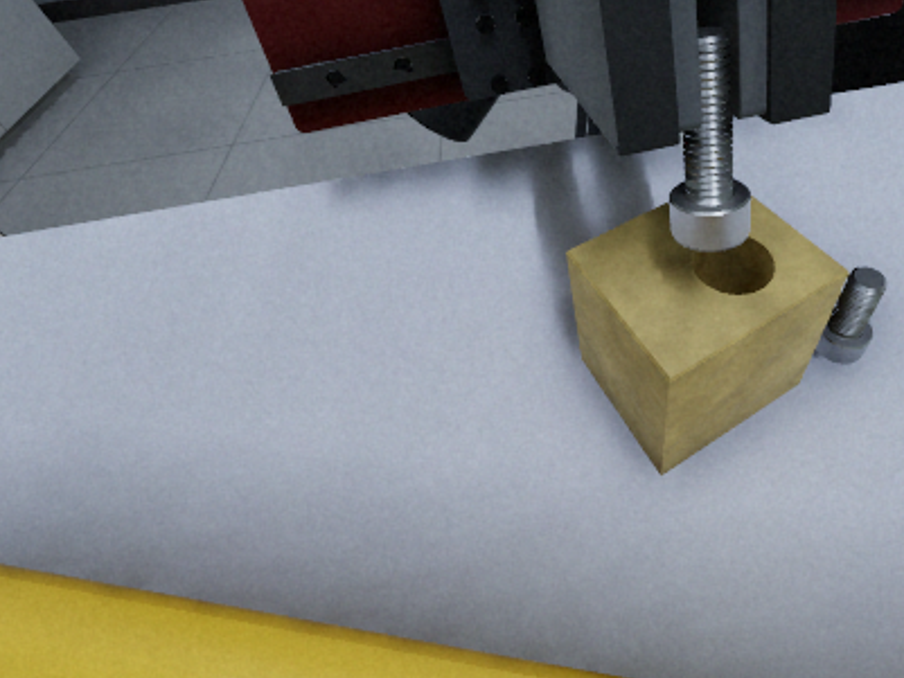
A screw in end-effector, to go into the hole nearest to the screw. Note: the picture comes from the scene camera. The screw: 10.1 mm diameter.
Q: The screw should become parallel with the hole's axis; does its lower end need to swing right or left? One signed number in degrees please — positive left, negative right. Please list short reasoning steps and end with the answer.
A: Lower end at [710, 232]
20 mm back along its center line: [706, 86]
If it were straight, that would be at [728, 104]
The difference has a component of 26.2 px left
At about 9.38 px/mm, that's 26.2 / 9.38 = 2.8 mm
Its upper end leans asin(2.8 / 20) = 8° that way, so its lower end points right
Final answer: 8
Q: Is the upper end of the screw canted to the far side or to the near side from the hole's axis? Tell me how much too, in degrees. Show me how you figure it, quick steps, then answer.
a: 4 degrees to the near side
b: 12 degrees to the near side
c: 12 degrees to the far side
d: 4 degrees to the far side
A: Lower end at [710, 232]
20 mm back along its center line: [706, 86]
If it were straight, that would be at [728, 104]
The difference has a component of 21.4 px to the far side
At about 5.13 px/mm, that's 21.4 / 5.13 = 4.2 mm
Its upper end leans asin(4.2 / 20) = 12° that way, so its lower end points to the near side
Final answer: c
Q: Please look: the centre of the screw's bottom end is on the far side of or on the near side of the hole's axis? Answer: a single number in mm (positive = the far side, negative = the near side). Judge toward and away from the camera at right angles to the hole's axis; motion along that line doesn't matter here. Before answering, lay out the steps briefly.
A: Lower end at [710, 232], hole at [732, 262]
Gap along the axis ≈ 9.8 mm
Pushed straight in, it lands at [703, 277]
Its miss has a component of 20.4 px to the near side
Scale that way ≈ 5.21 px/mm
Offset = 20.4 / 5.21 = 3.9 mm
Final answer: -3.9
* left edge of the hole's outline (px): [691, 255]
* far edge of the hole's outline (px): [736, 233]
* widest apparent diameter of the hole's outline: 85 px
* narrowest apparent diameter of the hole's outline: 61 px
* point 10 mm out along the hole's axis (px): [741, 215]
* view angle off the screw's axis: 56 degrees
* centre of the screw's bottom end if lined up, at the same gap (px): [741, 216]
